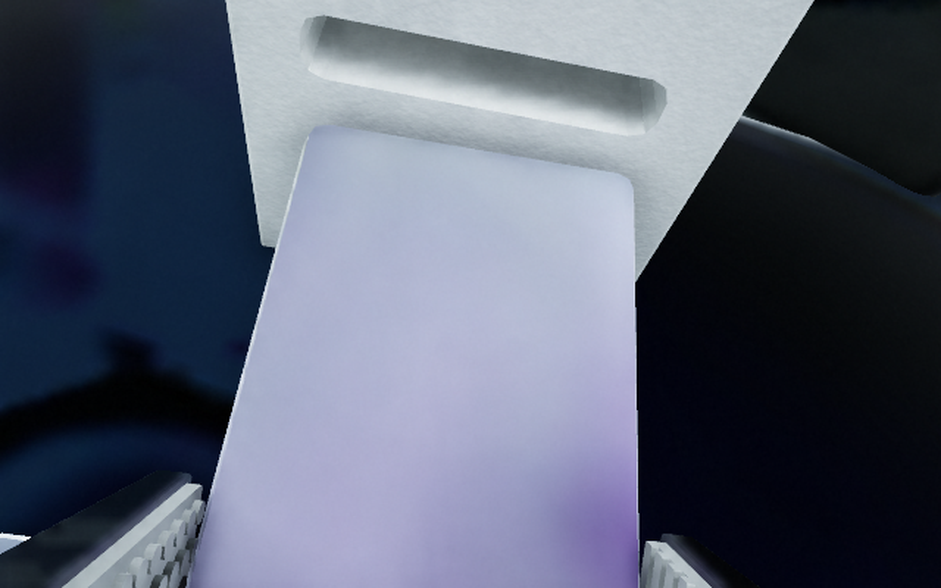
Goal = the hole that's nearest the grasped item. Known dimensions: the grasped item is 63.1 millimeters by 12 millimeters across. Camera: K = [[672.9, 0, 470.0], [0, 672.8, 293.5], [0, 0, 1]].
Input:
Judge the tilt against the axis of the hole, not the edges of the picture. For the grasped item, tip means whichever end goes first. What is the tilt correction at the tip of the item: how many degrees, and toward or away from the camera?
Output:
8° away from the camera

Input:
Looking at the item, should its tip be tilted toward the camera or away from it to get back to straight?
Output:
away

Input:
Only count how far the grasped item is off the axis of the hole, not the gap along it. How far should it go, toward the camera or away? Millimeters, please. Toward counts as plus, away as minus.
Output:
+18.2 mm
